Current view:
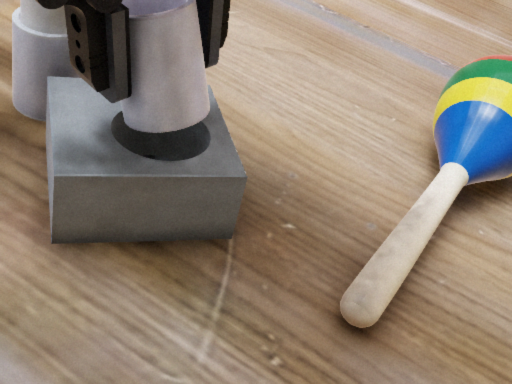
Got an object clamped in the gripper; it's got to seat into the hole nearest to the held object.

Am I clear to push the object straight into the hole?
Not yet. Swing the object's top 17° right and 7° closer to the camera, pivoting on its lower end. Then slide it straight in.
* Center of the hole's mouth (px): (161, 131)
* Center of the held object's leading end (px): (167, 113)
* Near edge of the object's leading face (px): (163, 132)
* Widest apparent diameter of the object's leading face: 86 px
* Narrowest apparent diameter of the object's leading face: 35 px
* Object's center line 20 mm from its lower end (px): (159, 65)
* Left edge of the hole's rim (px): (111, 122)
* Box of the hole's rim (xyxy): [110, 104, 210, 160]
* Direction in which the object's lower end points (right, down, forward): [0.09, 0.85, 0.52]
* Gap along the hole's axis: 7.2 mm
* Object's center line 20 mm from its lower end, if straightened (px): (174, 68)
